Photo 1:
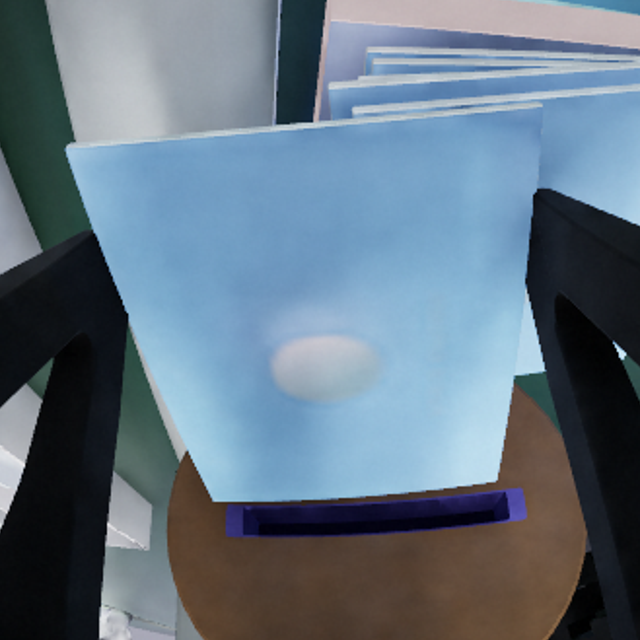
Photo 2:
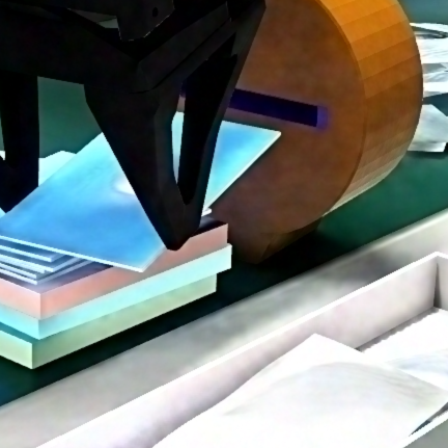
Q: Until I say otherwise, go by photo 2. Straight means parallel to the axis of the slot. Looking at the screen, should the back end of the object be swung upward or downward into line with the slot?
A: upward
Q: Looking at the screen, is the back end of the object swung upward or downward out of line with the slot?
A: downward
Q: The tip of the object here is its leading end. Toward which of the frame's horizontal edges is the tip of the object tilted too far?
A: Toward the top edge
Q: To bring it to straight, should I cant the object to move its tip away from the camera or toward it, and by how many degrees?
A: Tip away from the camera, 6°
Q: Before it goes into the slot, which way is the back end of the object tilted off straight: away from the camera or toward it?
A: The back end is tilted 6° away from the camera.
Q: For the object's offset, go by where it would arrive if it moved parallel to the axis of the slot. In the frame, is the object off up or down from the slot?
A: down
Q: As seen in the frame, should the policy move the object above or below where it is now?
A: Above
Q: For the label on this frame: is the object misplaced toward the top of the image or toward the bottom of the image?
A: Bottom
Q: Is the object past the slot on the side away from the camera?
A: No
